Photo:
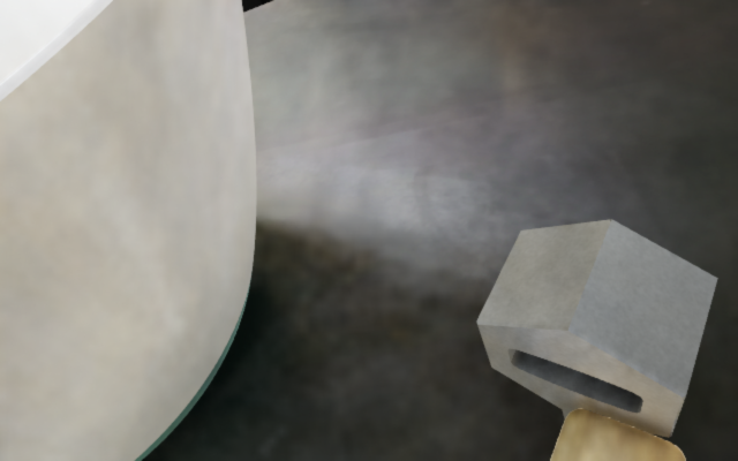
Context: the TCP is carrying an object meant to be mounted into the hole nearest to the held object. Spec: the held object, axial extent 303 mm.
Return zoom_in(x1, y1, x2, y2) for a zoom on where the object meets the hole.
zoom_in(398, 121, 738, 461)
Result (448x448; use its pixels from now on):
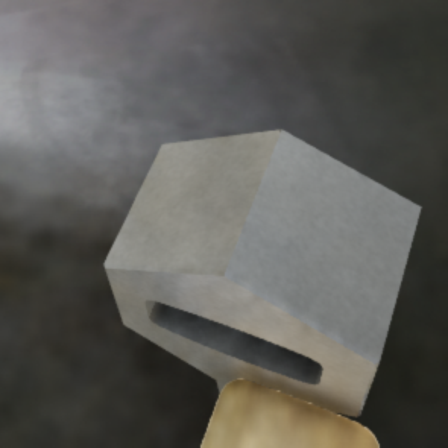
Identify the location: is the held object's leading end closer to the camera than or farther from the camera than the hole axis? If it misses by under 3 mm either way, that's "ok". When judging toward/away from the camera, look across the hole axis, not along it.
Farther
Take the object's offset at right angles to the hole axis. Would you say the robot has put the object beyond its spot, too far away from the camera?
Yes
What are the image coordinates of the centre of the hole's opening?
(228, 341)
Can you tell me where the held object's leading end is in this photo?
(301, 404)
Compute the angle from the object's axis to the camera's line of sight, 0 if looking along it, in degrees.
72.2°
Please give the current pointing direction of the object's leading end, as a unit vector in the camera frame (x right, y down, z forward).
[0.48, -0.77, 0.42]
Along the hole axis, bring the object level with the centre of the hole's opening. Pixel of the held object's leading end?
(302, 399)
